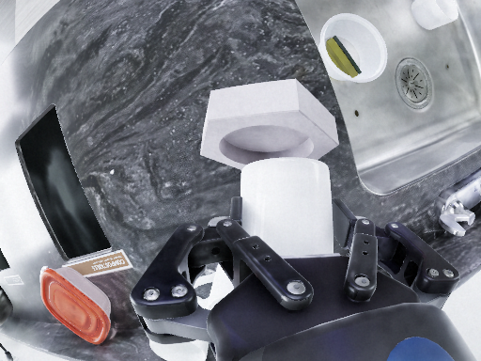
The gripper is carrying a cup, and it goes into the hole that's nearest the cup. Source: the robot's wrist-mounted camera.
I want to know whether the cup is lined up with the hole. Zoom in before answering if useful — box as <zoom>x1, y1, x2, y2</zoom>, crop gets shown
<zoom>160, 90, 380, 310</zoom>
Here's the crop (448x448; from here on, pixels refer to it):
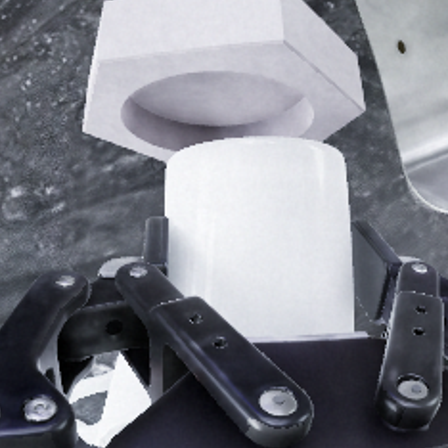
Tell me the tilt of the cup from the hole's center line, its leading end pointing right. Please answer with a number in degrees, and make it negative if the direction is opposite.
-1.0
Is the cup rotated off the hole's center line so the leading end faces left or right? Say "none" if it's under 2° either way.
none
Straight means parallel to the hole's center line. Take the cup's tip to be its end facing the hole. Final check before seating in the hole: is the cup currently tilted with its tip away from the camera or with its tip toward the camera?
It is tilted with its tip 6.4° toward the camera.
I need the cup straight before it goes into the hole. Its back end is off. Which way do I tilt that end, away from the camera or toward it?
Toward the camera.
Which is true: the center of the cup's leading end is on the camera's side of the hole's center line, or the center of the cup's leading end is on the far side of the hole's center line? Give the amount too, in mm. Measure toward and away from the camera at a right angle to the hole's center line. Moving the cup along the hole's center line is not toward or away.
far side, 12 mm
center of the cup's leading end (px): (255, 160)
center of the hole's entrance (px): (216, 121)
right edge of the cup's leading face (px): (340, 158)
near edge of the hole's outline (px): (211, 71)
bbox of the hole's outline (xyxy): [120, 71, 313, 155]
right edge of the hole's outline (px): (312, 120)
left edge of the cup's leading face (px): (168, 162)
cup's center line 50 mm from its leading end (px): (257, 295)
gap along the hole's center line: 11 mm
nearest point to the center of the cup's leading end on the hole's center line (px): (216, 148)
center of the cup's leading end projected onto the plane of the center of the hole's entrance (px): (254, 134)
